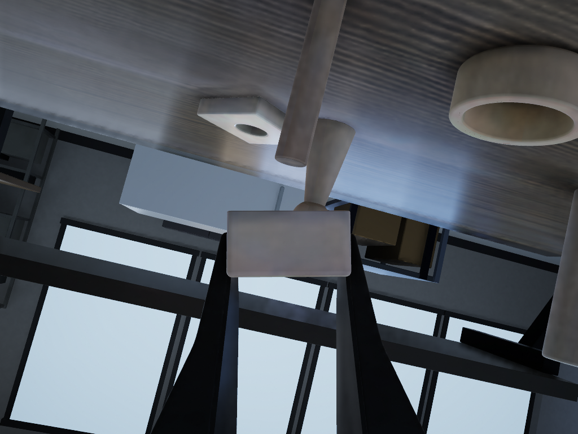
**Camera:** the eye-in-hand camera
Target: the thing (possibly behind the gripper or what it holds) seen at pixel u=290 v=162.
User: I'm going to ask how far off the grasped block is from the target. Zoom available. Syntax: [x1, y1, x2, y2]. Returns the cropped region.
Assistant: [190, 90, 400, 300]
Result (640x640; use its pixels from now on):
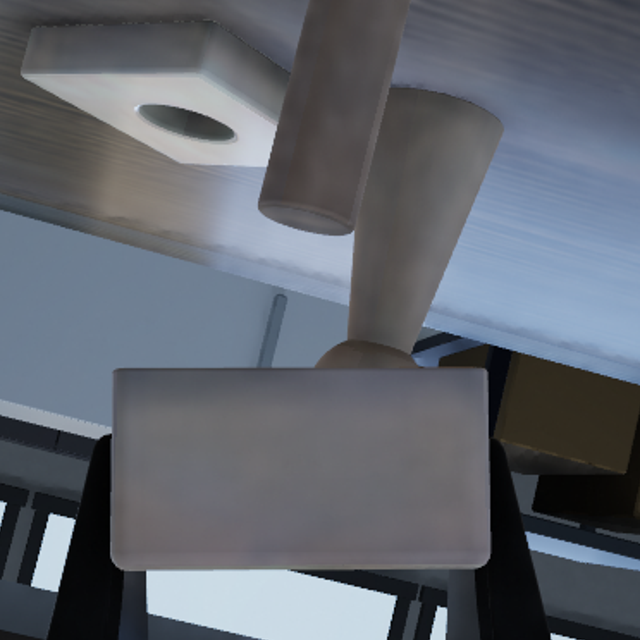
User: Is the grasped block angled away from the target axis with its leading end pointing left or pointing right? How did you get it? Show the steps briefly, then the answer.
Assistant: Leading end at x=298, y=385
10 mm back along its center line: x=299, y=498
If it were straight, that would be at x=271, y=495
The difference has a component of 27.4 px right
At about 11.42 px/mm, that's 27.4 / 11.42 = 2.4 mm
Its rear end leans asin(2.4 / 10) = 14° that way, so its leading end points left
=> Left
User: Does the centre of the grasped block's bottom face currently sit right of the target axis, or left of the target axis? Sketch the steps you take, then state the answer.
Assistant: Leading end at x=298, y=385, target at x=304, y=221
Gap along the axis ≈ 13.4 mm
Pushed straight on, it lands at x=333, y=239
Its miss has a component of 32.9 px right
Scale that way ≈ 11.39 px/mm
Offset = 32.9 / 11.39 = 2.9 mm
=> Right
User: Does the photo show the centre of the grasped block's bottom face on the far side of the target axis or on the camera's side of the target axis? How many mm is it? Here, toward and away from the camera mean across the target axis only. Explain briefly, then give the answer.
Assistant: Leading end at x=298, y=385, target at x=304, y=221
Gap along the axis ≈ 13.4 mm
Pushed straight on, it lands at x=333, y=239
Its miss has a component of 10.7 px away from the camera
Scale that way ≈ 2.48 px/mm
Offset = 10.7 / 2.48 = 4.3 mm
=> 4.3 mm to the far side
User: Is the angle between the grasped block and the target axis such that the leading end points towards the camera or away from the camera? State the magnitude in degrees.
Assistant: 0°
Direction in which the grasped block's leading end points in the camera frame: [-0.01, -1.00, 0.10]
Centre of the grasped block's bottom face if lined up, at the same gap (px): x=267, y=371
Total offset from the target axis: 5.2 mm
